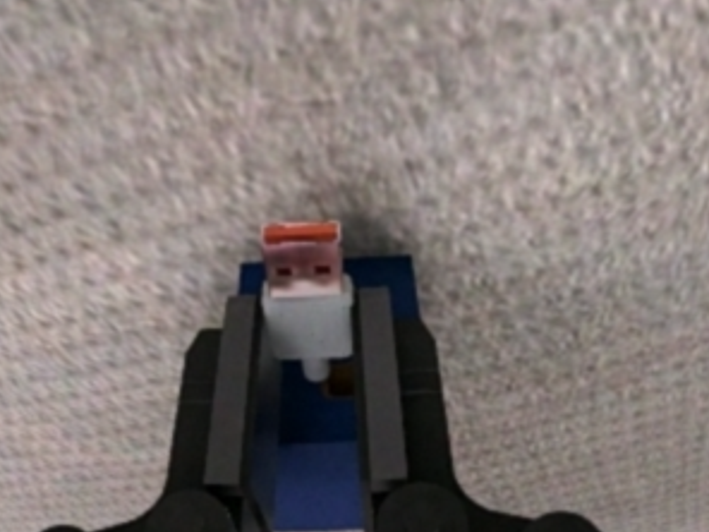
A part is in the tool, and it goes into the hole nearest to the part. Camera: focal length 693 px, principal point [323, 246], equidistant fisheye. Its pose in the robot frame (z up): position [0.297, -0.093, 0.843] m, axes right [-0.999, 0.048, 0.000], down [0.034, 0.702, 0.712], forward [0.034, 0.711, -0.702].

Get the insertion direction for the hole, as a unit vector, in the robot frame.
[0.00, 1.00, 0.00]

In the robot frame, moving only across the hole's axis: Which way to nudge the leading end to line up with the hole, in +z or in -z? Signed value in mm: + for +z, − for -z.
-2.2

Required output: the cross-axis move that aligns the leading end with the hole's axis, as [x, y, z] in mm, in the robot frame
[-9.2, 0.0, -2.2]

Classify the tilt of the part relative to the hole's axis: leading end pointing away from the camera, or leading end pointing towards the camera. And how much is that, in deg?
Towards, 0.1°

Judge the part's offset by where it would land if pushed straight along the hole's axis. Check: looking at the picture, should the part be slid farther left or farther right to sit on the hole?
Farther right

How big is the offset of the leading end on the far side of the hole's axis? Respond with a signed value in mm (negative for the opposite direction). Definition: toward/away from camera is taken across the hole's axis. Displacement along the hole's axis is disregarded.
-2.0

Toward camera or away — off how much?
2.0 mm toward the camera.
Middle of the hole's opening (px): [364, 379]
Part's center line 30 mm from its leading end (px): [303, 264]
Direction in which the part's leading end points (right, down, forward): [0.06, 0.70, 0.71]
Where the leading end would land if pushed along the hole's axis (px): [318, 390]
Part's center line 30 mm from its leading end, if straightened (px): [306, 264]
